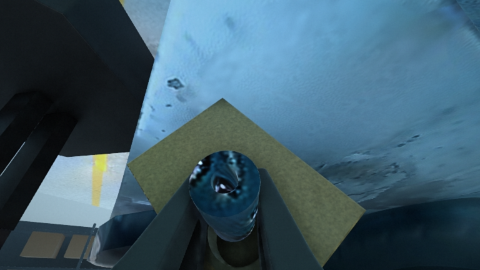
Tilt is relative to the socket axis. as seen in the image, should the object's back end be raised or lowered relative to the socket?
it should be lowered.
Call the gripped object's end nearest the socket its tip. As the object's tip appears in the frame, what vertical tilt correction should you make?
Tip tilted up
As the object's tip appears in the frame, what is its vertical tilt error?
Tip tilted down
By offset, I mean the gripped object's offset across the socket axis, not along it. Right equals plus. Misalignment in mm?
-1.5 mm
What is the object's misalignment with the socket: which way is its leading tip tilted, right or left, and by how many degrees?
Left, 3 degrees
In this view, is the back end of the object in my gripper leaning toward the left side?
No
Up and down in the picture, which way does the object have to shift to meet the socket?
Down
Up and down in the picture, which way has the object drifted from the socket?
Up
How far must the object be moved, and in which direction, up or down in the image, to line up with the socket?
4.2 mm down
